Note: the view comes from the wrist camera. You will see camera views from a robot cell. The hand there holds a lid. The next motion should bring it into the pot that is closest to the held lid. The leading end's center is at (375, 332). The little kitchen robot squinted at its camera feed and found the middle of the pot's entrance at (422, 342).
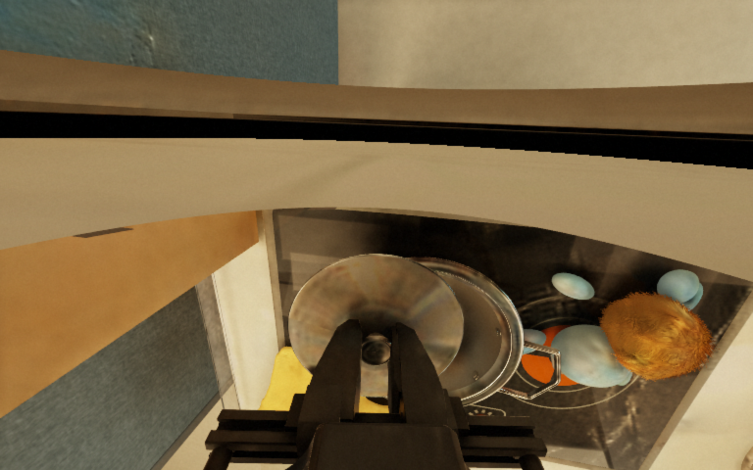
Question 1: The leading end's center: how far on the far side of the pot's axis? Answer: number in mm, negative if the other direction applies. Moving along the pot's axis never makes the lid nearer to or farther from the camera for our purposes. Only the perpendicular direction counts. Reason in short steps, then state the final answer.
Leading end at (375, 332), pot at (422, 342)
Gap along the axis ≈ 18.3 mm
Pushed straight in, it lands at (381, 309)
Its miss has a component of 26.1 px toward the camera
Scale that way ≈ 1.48 px/mm
Offset = 26.1 / 1.48 = 17.6 mm
Answer: -17.6
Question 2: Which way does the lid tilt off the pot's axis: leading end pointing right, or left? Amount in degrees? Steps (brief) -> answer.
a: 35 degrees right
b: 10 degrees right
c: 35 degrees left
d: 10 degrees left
Leading end at (375, 332)
10 mm back along its center line: (375, 348)
If it were straight, that would be at (372, 348)
The difference has a component of 3.8 px right
At about 2.26 px/mm, that's 3.8 / 2.26 = 1.7 mm
Its rear end leans asin(1.7 / 10) = 10° that way, so its leading end points left
Answer: d
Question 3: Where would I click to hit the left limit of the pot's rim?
(343, 329)
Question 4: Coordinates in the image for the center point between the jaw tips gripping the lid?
(375, 339)
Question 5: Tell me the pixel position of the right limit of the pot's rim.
(507, 357)
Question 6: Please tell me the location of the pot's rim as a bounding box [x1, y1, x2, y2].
[344, 270, 508, 400]
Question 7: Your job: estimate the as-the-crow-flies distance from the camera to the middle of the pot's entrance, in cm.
16.5 cm
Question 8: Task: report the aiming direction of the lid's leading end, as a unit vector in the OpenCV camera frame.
[0.00, -0.36, 0.93]
